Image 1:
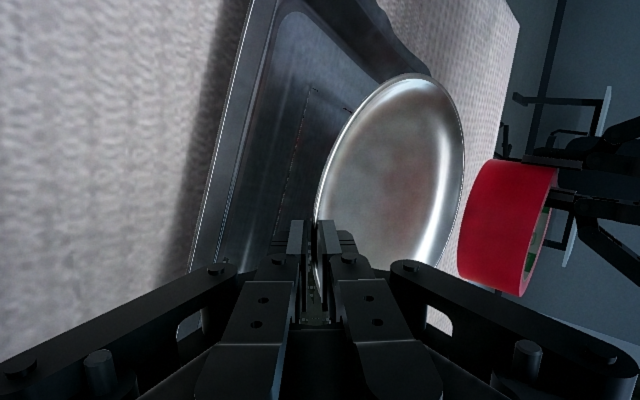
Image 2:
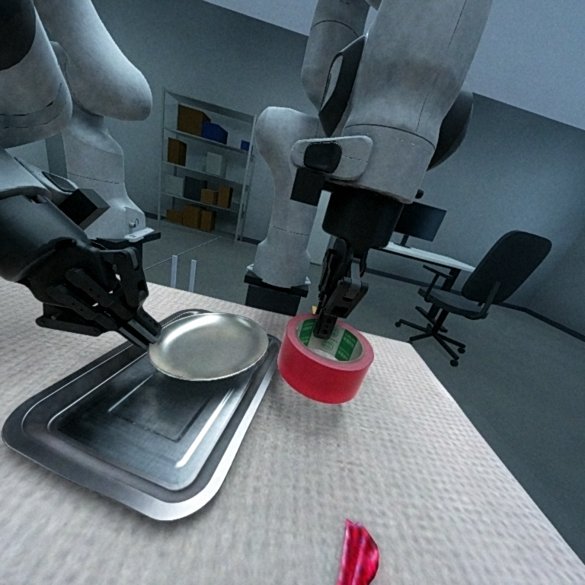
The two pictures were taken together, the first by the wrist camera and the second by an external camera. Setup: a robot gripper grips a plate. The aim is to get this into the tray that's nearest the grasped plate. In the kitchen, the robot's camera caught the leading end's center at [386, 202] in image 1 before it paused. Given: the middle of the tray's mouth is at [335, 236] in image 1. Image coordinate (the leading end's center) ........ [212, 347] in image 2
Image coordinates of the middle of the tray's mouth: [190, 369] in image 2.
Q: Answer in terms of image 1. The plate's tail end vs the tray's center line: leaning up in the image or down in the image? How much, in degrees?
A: down, 2°
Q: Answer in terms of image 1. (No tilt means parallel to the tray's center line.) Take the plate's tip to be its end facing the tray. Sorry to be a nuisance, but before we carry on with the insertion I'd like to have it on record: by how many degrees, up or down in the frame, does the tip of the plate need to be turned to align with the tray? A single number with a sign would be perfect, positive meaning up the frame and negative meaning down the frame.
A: -2°
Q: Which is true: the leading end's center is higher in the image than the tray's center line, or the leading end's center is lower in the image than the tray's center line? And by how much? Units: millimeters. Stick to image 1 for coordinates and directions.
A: higher, 27 mm
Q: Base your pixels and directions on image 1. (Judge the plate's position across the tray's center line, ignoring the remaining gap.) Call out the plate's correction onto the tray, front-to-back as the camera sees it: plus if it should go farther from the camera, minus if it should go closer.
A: -10 mm
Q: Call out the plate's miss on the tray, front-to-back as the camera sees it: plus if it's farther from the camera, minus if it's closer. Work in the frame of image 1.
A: +10 mm
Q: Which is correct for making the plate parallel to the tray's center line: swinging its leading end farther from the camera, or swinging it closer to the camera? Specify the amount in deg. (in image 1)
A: closer, 7°
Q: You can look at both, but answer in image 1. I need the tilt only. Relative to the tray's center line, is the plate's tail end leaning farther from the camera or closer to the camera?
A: closer
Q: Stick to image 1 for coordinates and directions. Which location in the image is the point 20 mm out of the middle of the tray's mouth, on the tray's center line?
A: [364, 245]
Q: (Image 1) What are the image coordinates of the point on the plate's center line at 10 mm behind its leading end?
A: [401, 206]
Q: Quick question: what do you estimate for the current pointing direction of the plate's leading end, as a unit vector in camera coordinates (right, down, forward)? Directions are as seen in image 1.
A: [-0.70, -0.22, 0.68]
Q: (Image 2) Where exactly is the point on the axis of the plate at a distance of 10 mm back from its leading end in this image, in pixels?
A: [212, 340]
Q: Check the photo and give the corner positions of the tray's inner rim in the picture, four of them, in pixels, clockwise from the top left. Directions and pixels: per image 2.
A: [3, 424], [189, 310], [281, 342], [191, 514]
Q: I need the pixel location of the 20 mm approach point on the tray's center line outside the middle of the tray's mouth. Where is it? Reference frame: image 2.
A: [191, 356]
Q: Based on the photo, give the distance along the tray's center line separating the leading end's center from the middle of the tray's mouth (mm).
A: 20 mm
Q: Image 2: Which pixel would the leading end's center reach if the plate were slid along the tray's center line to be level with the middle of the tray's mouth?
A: [210, 360]
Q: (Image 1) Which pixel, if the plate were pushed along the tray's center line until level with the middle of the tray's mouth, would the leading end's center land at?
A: [356, 195]
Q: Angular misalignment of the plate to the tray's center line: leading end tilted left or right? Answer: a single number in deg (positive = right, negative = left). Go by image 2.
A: 7
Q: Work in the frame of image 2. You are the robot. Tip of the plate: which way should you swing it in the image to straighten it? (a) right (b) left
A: b
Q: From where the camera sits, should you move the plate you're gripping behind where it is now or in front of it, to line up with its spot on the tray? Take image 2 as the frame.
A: In front
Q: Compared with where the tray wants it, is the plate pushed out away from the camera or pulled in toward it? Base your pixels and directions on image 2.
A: Pushed out
